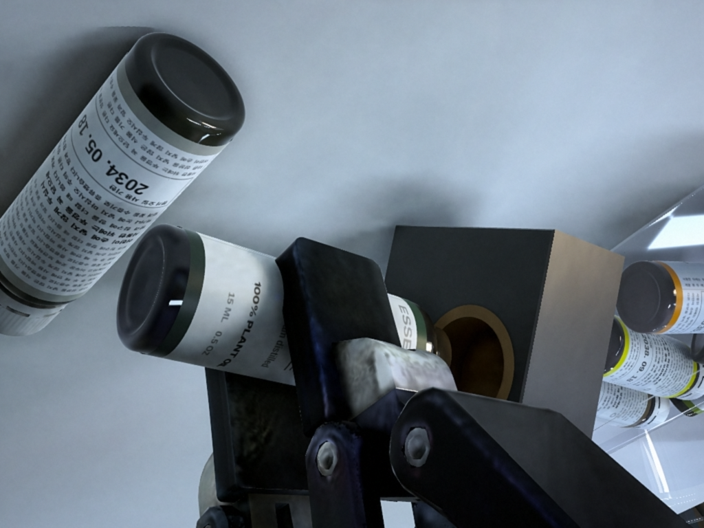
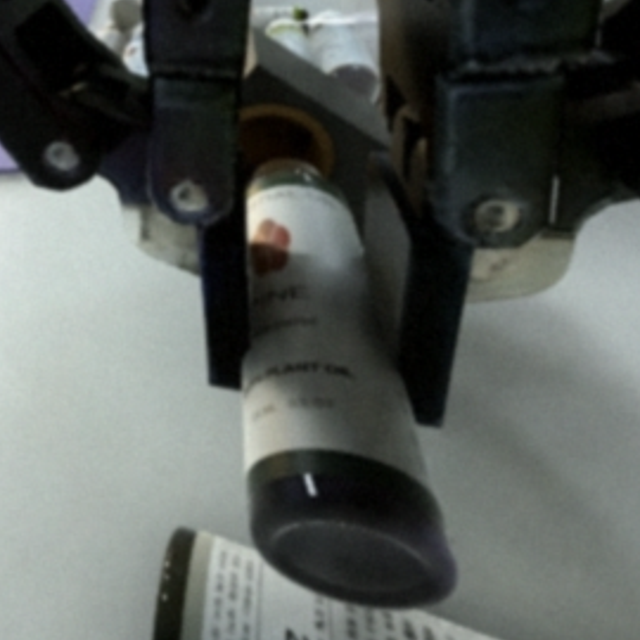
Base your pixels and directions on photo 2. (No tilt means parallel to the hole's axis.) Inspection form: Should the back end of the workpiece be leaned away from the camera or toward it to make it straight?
The back end should be leaned 4° toward the camera.
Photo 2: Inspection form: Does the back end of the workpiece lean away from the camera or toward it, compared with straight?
The back end leans 4° away from the camera.
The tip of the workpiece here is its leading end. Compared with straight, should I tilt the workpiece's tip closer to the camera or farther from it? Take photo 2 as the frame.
Farther from the camera.
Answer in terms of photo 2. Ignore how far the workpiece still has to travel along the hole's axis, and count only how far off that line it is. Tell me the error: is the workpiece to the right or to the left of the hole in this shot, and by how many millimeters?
To the right, 2.8 millimeters
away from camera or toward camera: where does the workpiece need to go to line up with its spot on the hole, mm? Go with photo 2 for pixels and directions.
toward camera, 3.3 mm
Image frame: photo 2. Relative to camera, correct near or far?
Near
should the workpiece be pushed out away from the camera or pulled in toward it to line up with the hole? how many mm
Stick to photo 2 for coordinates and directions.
pulled in toward the camera, 3.3 mm
